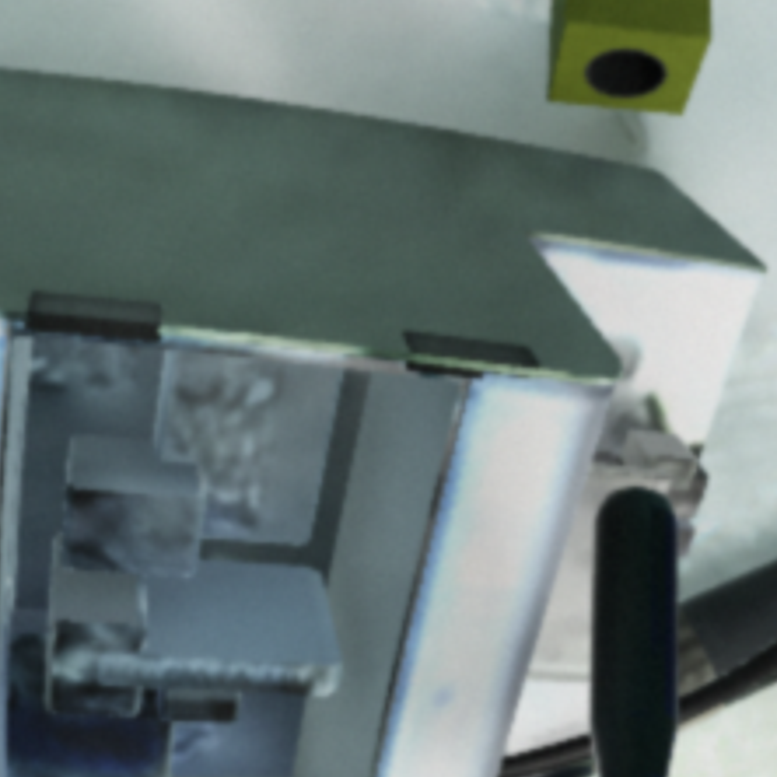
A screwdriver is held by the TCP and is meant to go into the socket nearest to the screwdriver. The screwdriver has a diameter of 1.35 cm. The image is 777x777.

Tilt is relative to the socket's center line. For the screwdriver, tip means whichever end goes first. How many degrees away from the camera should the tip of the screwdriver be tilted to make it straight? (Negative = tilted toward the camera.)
-9°

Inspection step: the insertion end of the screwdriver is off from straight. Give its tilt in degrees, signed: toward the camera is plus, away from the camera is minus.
-9°

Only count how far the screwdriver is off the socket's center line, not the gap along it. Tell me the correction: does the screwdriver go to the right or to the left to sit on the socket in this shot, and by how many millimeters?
To the left, 1.7 millimeters

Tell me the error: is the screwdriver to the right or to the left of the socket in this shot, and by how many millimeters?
To the right, 1.7 millimeters
